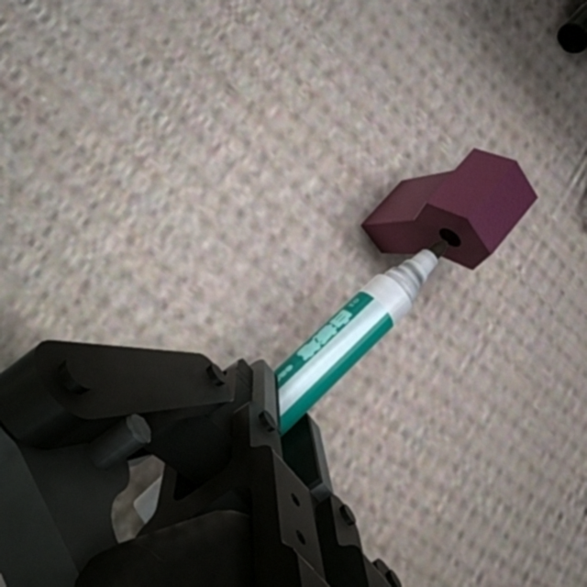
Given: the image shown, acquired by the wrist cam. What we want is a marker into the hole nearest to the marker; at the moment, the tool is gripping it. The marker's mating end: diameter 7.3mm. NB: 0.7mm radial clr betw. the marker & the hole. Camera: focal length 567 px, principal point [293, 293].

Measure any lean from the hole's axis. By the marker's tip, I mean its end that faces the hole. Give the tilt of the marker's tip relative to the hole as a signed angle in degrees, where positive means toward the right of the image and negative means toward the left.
+5°
